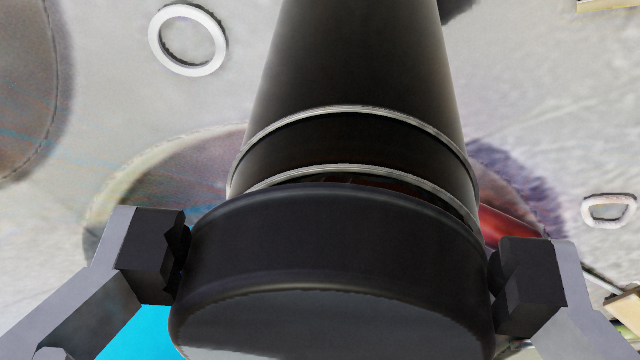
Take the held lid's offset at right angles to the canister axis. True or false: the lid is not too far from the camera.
True
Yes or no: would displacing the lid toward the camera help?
No
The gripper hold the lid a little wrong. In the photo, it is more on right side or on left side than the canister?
Left side
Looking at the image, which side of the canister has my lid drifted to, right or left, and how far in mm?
Left, 4 mm
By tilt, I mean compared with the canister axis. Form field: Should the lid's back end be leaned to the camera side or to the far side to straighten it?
The back end should be leaned 6.8° to the camera side.
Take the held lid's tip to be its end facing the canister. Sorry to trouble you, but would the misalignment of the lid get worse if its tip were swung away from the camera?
No
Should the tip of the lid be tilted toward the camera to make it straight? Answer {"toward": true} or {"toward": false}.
{"toward": false}
